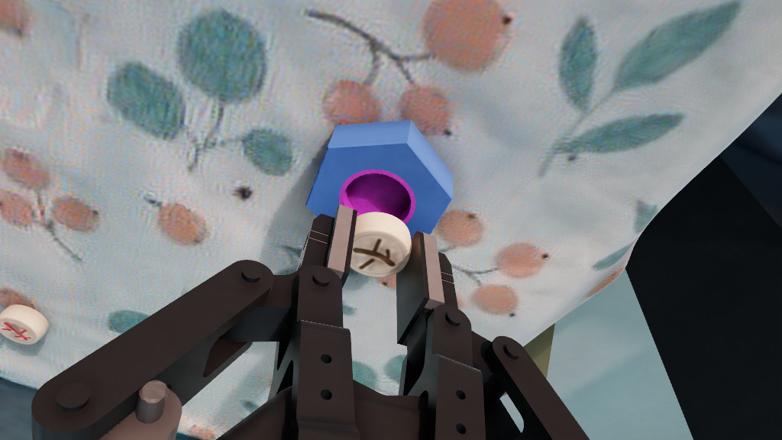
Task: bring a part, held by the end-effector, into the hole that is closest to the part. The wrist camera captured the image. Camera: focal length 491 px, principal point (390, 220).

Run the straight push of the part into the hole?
Not yet. Tilt the part's tail end 3 degrees left and 3 degrees closer to the camera, pivoting on its leading end. Move the part 2.9 mm left and 5.5 mm closer to the camera. Then slide it straight in.
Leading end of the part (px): (377, 236)
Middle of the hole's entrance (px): (377, 202)
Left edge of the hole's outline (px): (343, 195)
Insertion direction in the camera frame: [0.10, -0.60, 0.79]
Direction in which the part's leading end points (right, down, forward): [0.06, -0.65, 0.75]
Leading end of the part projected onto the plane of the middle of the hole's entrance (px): (382, 214)
